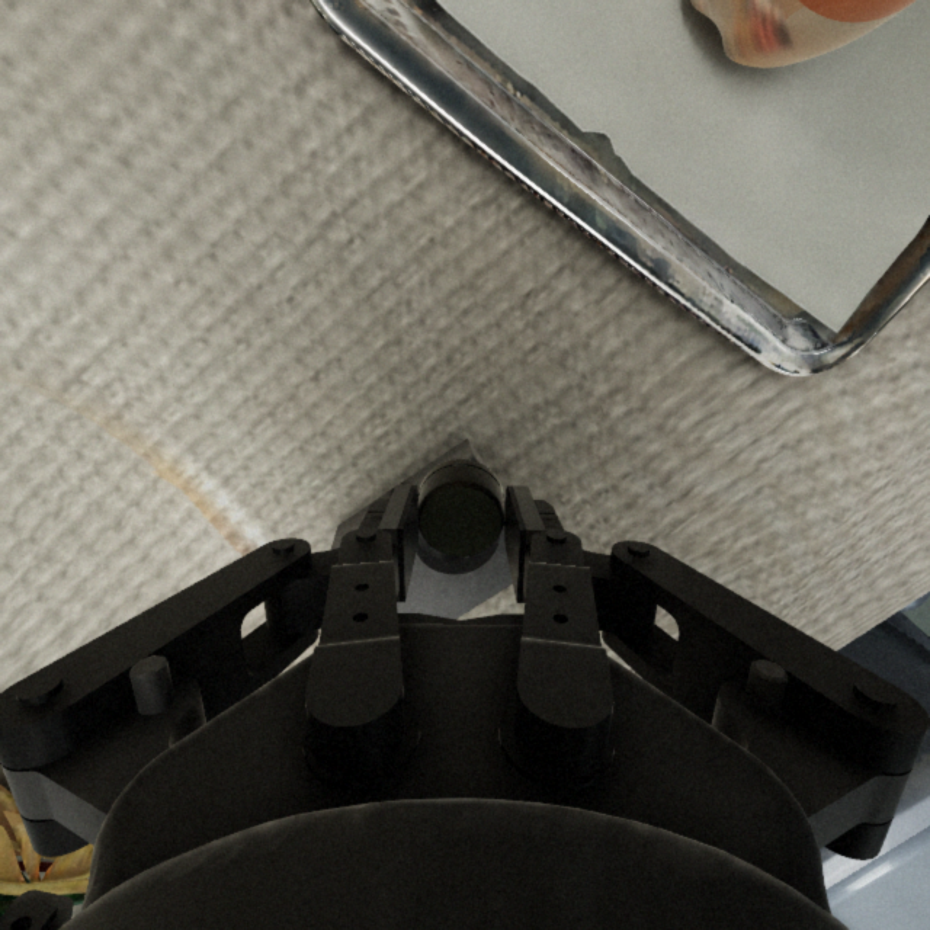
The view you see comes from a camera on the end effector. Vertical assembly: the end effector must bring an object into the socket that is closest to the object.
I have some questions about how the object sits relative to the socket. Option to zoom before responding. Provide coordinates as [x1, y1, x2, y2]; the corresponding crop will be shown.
[280, 270, 620, 610]
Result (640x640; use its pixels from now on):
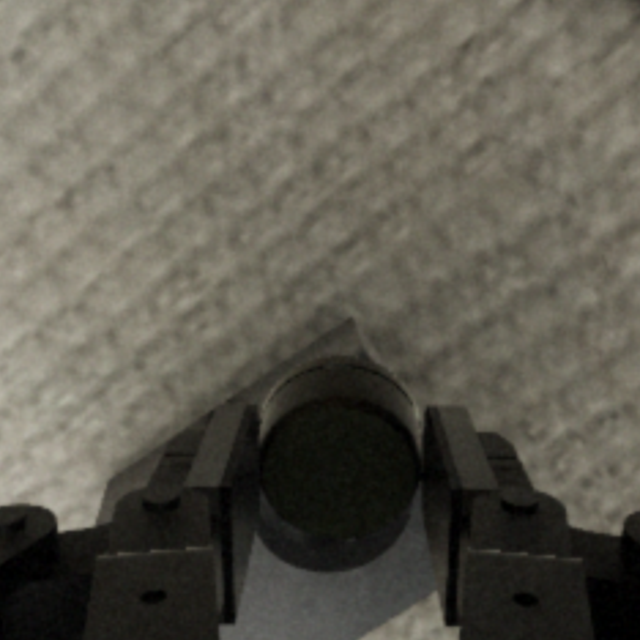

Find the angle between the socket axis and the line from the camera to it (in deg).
29

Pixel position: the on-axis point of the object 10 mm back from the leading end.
(339, 451)

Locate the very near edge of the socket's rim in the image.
(315, 428)

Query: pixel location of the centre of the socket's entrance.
(332, 502)

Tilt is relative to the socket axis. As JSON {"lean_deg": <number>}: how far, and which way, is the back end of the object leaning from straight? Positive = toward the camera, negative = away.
{"lean_deg": -4}

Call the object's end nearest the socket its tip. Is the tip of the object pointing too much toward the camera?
Yes

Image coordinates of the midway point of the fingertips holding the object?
(341, 469)

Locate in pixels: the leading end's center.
(340, 425)

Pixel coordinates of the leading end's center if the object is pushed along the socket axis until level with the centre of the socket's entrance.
(335, 408)

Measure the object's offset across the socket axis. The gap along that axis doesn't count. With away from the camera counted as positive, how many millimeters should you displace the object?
21.6 mm

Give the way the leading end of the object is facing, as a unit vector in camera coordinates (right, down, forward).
[0.01, -0.43, 0.90]

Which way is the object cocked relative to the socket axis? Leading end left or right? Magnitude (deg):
8 deg right

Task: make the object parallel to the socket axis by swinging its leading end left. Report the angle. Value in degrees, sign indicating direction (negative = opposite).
+8

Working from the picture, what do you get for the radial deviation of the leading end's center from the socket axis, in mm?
22.2
